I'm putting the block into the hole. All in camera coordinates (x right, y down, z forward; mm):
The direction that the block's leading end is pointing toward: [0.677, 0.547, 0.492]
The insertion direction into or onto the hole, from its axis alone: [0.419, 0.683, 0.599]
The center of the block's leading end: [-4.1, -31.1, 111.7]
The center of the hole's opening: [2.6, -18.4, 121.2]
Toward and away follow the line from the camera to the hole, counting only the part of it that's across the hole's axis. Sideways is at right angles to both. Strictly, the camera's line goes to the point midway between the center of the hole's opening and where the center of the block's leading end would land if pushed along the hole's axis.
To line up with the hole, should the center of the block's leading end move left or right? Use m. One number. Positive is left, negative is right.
+0.0008
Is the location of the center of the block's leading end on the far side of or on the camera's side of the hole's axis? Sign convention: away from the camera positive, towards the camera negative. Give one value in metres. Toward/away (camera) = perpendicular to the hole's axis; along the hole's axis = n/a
+0.0011
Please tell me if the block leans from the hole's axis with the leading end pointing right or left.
right
